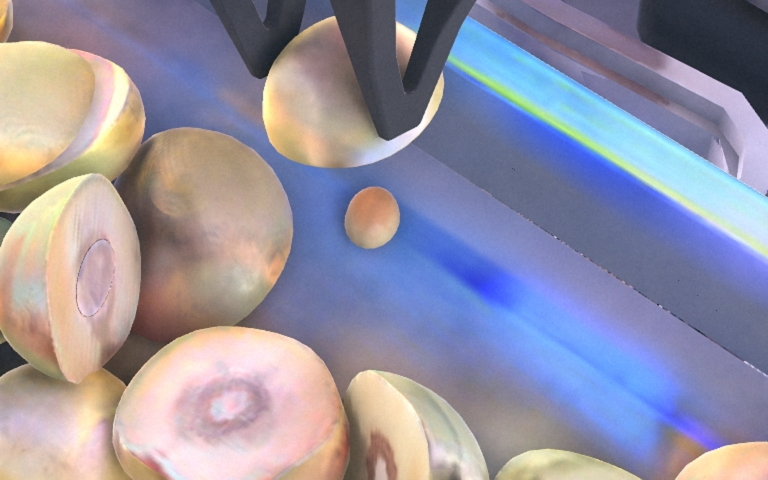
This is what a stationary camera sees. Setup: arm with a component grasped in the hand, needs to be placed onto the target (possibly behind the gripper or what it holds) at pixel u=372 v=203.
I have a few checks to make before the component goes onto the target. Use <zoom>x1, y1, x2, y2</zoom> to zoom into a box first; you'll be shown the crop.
<zoom>230, 10, 530, 310</zoom>
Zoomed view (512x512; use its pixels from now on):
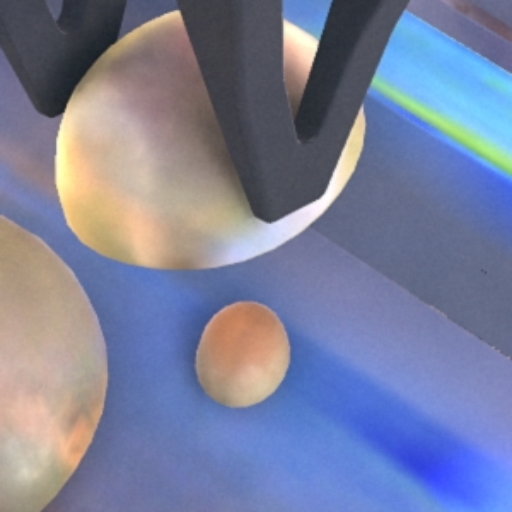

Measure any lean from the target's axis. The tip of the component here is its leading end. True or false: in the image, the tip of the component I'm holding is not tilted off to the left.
True

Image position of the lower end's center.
x=212, y=158

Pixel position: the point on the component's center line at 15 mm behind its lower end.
x=190, y=97

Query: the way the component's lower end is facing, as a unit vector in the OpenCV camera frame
[0.24, 0.65, 0.72]

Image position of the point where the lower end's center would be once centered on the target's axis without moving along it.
x=239, y=149

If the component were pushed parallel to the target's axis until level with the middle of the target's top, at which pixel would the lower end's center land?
x=217, y=337

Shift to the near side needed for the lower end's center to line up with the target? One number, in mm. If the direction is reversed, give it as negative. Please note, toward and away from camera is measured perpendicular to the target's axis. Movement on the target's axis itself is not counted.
-1.8

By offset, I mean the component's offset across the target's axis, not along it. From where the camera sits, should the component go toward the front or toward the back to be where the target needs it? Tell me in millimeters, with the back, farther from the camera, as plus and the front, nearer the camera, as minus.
+1.8 mm

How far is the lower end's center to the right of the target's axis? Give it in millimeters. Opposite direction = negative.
-4.8

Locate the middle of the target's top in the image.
x=242, y=329

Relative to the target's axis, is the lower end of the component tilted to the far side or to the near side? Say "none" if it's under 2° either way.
near side
